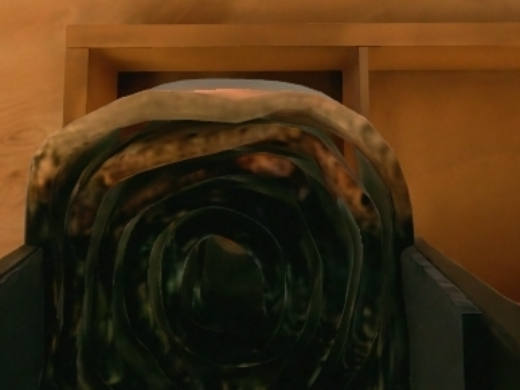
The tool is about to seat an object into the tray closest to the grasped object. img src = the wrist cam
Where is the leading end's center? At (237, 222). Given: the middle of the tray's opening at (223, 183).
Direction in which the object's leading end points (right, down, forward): [0.02, -0.05, 1.00]

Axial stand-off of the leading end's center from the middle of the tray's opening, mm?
Unclear from nearly end-on: probably 7 to 30 mm. A side view would settle it.
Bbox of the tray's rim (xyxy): [78, 45, 367, 328]
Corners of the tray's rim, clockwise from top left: (88, 47), (359, 45), (367, 328), (78, 328)

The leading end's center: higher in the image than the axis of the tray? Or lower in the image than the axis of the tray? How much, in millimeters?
10.7 mm lower

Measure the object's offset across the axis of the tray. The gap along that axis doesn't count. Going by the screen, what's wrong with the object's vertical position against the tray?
It's low
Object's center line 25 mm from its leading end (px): (233, 250)
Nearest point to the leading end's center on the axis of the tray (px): (220, 182)
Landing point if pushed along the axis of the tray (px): (238, 220)

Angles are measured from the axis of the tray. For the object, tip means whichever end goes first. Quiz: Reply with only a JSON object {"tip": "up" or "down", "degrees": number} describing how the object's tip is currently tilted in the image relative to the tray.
{"tip": "up", "degrees": 13}
